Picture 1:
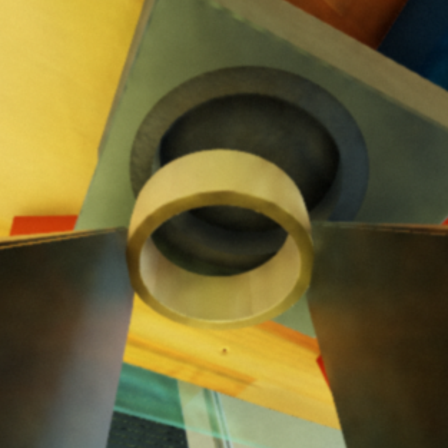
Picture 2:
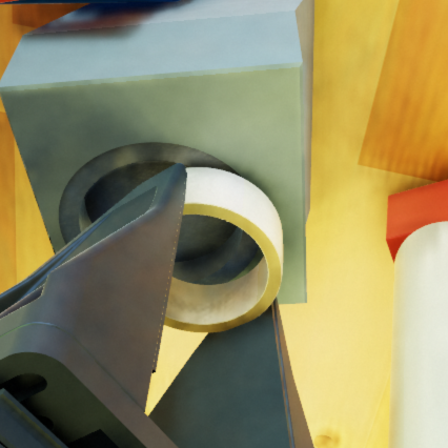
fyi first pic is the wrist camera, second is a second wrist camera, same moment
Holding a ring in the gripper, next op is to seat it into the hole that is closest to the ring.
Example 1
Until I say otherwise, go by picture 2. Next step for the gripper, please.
Swing the ring's rear end 4 degrees to the right and 5 degrees away from the viewer, pivoting on its leading end. Move the ring 11 mm to the left and 1 mm away from the viewer. Then push it straight in.
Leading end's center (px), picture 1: (218, 225)
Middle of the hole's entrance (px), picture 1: (244, 184)
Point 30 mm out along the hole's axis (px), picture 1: (234, 280)
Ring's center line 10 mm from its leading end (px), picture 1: (218, 254)
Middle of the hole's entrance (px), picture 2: (160, 227)
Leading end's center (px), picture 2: (203, 234)
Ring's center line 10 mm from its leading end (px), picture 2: (199, 259)
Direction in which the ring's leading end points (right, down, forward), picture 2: [0.08, -0.60, 0.79]
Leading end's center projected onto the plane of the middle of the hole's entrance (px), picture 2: (203, 226)
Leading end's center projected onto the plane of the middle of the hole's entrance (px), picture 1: (219, 217)
